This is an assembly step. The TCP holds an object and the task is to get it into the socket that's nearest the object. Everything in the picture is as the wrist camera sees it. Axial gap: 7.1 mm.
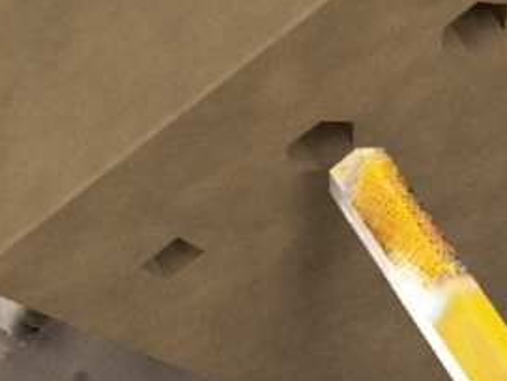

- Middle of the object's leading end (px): x=356, y=169
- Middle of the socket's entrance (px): x=320, y=146
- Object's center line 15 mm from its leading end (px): x=419, y=264
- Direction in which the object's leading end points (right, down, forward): [-0.51, -0.73, 0.44]
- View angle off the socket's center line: 58°
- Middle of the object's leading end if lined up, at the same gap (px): x=346, y=190
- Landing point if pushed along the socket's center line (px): x=329, y=125
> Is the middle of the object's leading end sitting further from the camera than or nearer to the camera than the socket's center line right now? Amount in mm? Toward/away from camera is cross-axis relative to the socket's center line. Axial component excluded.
Nearer, 3.1 mm
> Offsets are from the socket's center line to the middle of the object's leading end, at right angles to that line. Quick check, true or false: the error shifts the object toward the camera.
True
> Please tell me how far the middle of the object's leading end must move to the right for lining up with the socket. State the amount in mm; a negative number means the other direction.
-2.2
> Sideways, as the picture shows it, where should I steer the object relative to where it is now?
Further left
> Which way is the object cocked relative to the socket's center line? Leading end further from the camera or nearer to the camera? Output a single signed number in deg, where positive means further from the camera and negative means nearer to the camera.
1
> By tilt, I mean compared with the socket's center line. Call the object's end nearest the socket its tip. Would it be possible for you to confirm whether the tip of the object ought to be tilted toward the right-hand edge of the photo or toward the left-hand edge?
It ought to be tilted toward the right-hand edge.
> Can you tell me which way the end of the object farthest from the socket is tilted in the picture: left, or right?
Right
